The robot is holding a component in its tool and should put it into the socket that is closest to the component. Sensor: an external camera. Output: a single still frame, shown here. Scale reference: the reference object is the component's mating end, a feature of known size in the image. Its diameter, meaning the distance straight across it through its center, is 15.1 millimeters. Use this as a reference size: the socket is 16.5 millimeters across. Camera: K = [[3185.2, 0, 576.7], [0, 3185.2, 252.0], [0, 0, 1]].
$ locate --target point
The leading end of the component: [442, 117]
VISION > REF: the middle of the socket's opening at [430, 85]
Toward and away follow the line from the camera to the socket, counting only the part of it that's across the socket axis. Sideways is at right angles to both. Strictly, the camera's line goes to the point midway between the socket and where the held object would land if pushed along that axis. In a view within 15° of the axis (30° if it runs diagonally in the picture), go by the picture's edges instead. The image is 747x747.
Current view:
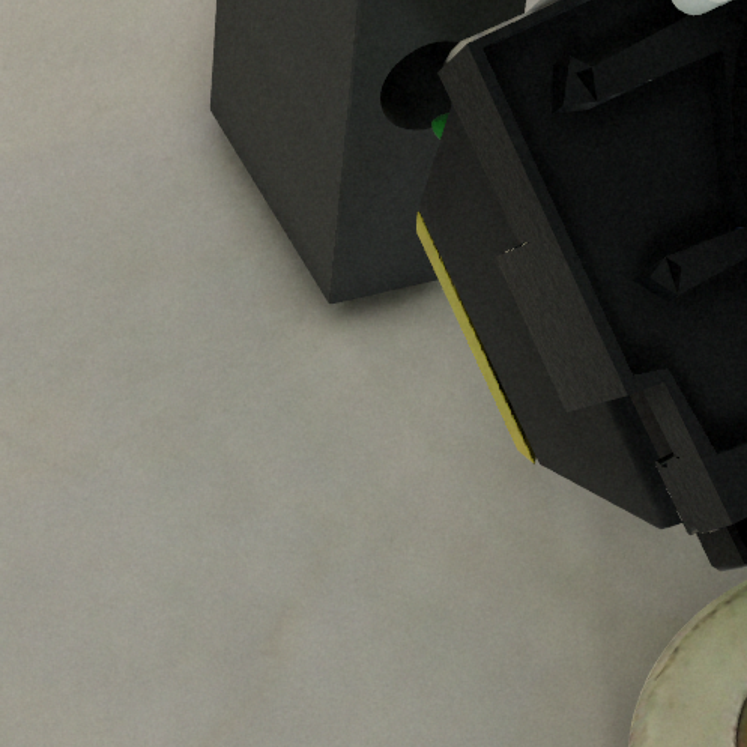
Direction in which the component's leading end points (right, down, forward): [-0.57, -0.48, 0.67]
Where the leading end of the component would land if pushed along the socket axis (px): [431, 102]
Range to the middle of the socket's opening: 47.8 cm
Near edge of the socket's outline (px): [408, 53]
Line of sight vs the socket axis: 46°
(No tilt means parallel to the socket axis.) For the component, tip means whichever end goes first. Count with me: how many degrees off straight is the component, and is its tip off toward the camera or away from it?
3 degrees, away from the camera.
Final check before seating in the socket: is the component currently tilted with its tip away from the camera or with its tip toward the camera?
It is tilted with its tip 3° away from the camera.
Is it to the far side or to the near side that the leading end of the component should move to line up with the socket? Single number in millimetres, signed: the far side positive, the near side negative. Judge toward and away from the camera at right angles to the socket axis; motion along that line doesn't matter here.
-3.1
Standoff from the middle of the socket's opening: 3.7 mm
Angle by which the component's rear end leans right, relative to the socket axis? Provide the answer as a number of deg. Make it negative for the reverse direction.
11
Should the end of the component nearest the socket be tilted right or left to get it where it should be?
right
